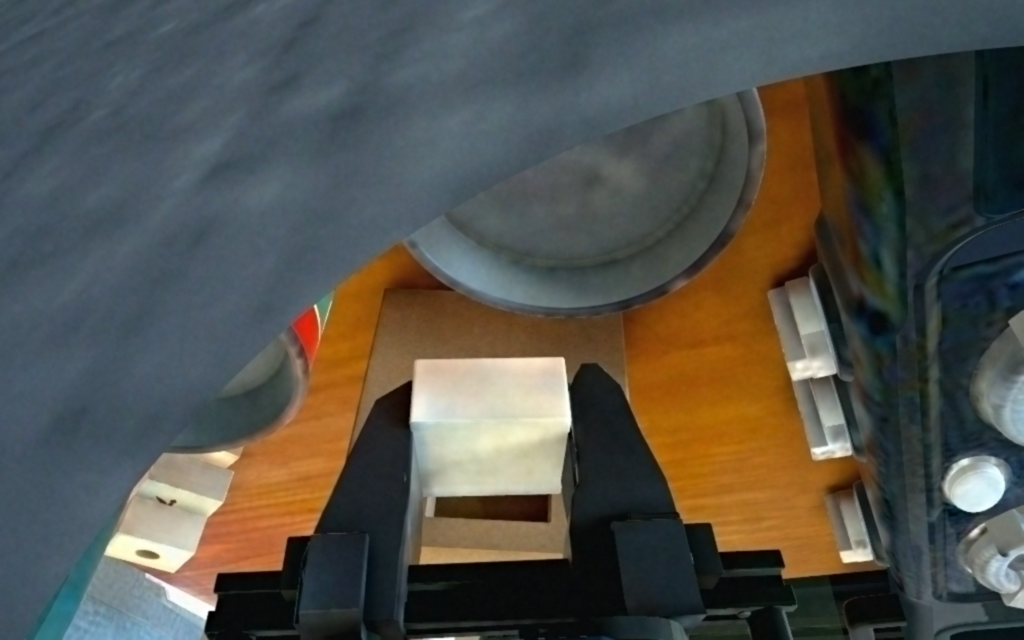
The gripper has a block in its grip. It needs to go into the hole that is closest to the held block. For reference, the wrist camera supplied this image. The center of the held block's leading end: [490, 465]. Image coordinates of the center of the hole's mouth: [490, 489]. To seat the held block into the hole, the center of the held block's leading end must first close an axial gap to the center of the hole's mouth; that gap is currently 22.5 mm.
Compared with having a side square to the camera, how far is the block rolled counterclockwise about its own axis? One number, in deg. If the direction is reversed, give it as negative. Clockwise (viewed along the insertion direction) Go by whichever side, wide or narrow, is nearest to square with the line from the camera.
0
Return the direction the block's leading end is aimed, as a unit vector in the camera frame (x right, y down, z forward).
[-0.02, 0.67, 0.74]
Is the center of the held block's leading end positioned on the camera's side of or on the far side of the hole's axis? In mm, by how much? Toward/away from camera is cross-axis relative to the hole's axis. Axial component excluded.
Camera's side, 5.6 mm
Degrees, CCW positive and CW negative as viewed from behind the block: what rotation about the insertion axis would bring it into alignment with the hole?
-5°
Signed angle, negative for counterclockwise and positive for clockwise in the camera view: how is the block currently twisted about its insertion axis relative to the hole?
-5°
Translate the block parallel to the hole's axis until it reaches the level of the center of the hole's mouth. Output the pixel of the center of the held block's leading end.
[491, 510]
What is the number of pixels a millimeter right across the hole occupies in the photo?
3.9
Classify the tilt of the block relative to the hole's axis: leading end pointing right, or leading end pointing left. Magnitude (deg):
0 degrees
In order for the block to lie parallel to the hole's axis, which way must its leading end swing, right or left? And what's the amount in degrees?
0 degrees
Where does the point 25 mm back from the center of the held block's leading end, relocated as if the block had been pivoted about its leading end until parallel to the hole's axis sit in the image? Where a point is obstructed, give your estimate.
[490, 402]
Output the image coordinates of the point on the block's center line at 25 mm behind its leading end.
[490, 400]
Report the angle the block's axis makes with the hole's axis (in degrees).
1 degree
